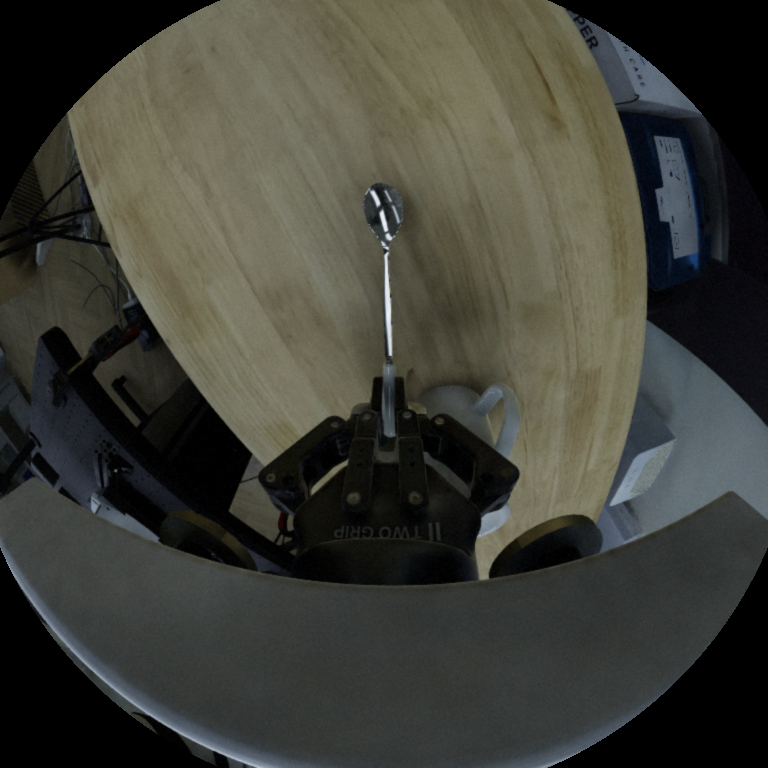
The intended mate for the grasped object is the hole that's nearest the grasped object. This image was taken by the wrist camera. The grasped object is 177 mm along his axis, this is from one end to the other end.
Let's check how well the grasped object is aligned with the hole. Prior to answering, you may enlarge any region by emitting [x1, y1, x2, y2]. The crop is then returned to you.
[340, 370, 440, 470]
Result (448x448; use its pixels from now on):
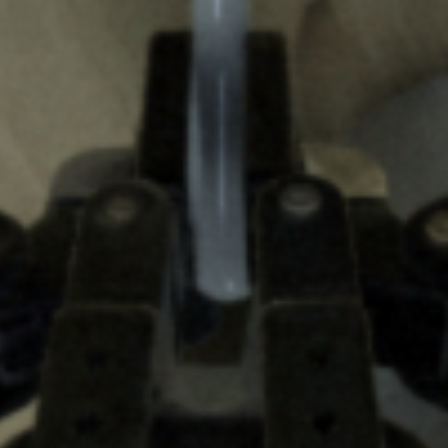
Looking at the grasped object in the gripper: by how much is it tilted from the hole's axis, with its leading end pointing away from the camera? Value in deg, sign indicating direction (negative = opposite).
-6.4
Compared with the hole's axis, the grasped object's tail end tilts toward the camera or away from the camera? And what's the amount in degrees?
Away, 6.4°
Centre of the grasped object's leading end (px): (226, 294)
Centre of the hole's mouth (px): (177, 318)
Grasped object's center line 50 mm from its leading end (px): (221, 37)
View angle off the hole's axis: 44.9°
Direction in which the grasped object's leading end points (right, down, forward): [0.03, 0.89, 0.46]
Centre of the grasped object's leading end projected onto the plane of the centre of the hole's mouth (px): (228, 306)
